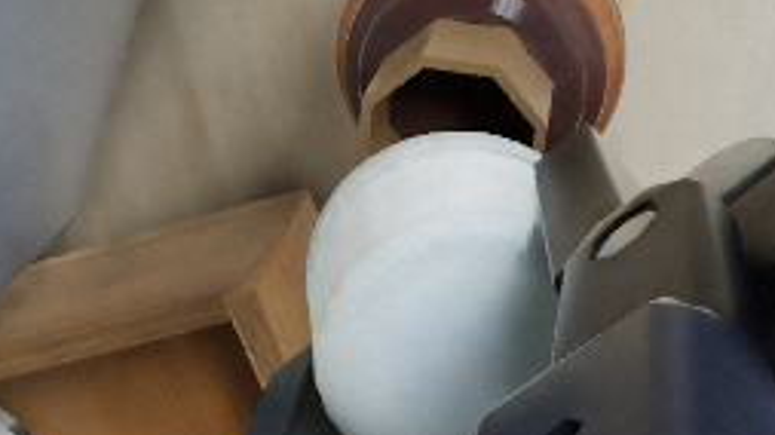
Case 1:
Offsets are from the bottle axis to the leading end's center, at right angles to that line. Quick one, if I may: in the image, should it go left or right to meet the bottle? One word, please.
left
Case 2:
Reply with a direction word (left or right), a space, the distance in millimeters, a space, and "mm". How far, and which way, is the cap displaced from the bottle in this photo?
right 4.3 mm
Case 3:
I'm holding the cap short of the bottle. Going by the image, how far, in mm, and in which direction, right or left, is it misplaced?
4.3 mm, right
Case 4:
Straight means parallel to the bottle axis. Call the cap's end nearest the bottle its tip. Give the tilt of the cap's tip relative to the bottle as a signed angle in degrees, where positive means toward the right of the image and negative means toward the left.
-11°
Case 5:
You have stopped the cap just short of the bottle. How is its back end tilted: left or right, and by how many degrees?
Right, 11°
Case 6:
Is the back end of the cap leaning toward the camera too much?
Yes
